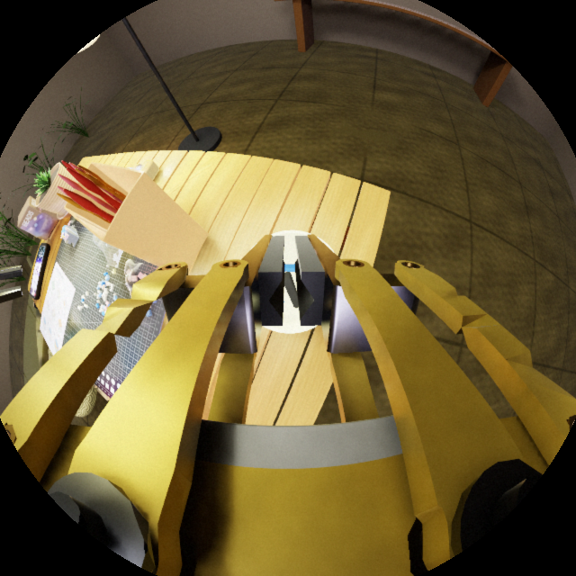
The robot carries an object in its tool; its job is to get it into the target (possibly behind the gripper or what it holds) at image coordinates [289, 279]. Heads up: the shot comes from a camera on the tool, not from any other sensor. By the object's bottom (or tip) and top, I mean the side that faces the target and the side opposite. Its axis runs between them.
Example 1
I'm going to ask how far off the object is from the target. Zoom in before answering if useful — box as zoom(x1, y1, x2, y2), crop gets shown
zoom(180, 150, 410, 380)
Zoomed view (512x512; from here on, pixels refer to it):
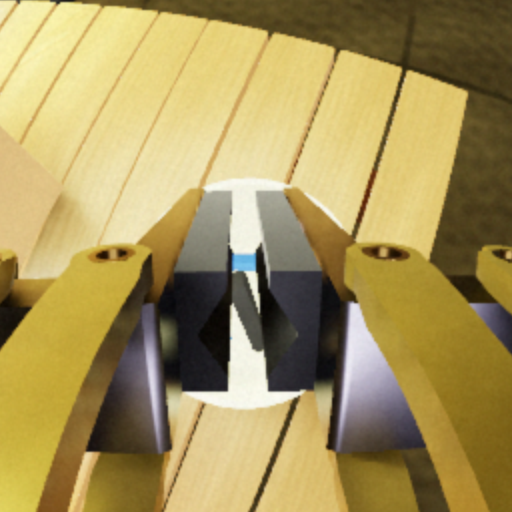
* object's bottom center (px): (244, 264)
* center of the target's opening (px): (243, 287)
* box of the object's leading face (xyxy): [229, 257, 258, 271]
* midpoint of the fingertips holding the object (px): (244, 227)
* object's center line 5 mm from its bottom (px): (244, 259)
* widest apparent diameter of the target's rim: 220 px
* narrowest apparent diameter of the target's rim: 213 px
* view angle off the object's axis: 15°
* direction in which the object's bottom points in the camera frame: [0.01, 0.18, 0.98]
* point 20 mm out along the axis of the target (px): (238, 275)
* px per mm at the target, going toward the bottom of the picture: 2.4
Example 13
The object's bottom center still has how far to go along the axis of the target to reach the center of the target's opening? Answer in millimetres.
Unclear when looking along the axis: about 48 to 68 mm. A look from the side would help.
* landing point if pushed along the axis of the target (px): (257, 300)
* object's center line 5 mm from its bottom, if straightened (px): (242, 259)
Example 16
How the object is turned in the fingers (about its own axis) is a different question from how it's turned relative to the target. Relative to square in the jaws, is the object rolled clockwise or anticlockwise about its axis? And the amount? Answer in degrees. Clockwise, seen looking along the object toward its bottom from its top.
clockwise, 1°
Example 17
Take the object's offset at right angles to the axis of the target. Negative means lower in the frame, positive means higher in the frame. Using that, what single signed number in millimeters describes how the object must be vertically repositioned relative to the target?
+5 mm
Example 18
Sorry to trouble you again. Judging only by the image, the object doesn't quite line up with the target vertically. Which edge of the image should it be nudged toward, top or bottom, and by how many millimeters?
Top, 5 mm
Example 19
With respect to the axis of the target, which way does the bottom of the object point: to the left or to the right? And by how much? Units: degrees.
Unclear from this view: somewhere between 34° left and 2° right. A closer look or another angle would help.
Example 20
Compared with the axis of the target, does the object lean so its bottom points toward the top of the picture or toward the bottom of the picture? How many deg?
Hard to tell from this view: probably between 6° up and 31° down. A closer look or another angle would help.
